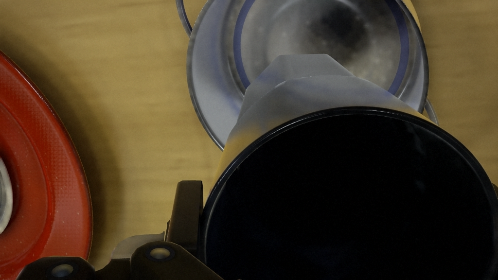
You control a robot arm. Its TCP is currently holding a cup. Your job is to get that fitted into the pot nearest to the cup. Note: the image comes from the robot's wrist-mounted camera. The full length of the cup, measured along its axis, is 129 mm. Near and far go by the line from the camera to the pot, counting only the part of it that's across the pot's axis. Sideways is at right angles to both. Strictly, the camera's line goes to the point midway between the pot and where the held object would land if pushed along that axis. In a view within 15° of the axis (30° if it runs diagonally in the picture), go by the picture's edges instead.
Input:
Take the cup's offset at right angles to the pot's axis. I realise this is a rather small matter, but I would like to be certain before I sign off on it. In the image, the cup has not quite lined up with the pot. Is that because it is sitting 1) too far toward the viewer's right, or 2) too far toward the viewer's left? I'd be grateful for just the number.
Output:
1

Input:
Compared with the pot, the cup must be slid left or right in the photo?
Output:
Left

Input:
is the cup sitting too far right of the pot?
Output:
yes

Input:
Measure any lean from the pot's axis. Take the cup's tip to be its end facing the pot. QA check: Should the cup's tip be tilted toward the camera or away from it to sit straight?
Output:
The tip should be tilted 10° toward the camera.

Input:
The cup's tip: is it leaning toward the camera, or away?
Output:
away

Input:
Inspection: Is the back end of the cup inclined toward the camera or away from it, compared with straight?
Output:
The back end is inclined 10° toward the camera.

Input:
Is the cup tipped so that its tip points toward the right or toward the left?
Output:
Its tip points toward the left.

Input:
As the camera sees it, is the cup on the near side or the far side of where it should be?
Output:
the far side

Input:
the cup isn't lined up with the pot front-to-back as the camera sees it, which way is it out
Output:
back, away from the camera
